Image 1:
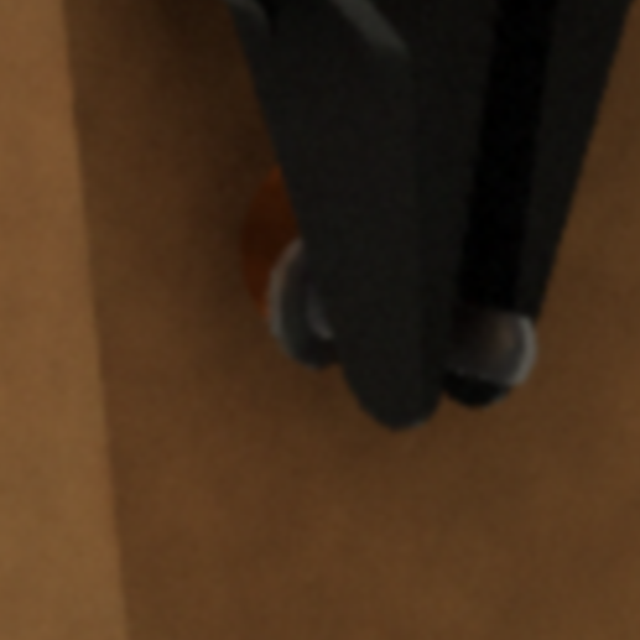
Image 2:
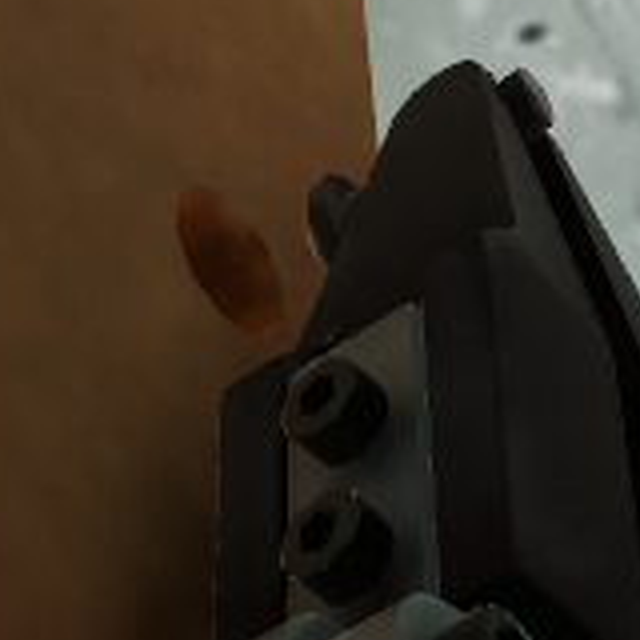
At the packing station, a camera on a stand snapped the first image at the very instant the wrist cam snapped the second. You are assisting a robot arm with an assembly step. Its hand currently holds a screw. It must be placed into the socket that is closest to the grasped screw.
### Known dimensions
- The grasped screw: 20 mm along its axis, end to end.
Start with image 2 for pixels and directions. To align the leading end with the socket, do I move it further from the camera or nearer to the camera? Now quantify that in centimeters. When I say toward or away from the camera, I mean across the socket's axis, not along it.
Nearer, 0.4 cm

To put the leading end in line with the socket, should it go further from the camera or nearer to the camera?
Nearer

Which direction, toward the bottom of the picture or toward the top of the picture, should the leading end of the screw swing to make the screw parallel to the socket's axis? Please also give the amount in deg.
0°
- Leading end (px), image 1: [299, 293]
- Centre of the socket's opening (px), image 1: [301, 241]
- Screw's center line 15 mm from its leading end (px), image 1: [452, 335]
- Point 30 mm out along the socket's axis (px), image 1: [610, 325]
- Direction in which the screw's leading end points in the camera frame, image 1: [-0.70, -0.17, 0.69]
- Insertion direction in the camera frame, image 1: [-0.70, -0.17, 0.69]
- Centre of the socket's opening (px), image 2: [230, 260]
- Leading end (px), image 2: [330, 249]
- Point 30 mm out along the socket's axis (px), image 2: [563, 41]
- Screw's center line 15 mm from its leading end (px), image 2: [494, 144]
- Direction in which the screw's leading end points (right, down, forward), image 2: [-0.78, 0.53, 0.33]
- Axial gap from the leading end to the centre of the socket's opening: 0.5 cm
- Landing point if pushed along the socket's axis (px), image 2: [277, 283]
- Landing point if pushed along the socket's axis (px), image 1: [248, 279]
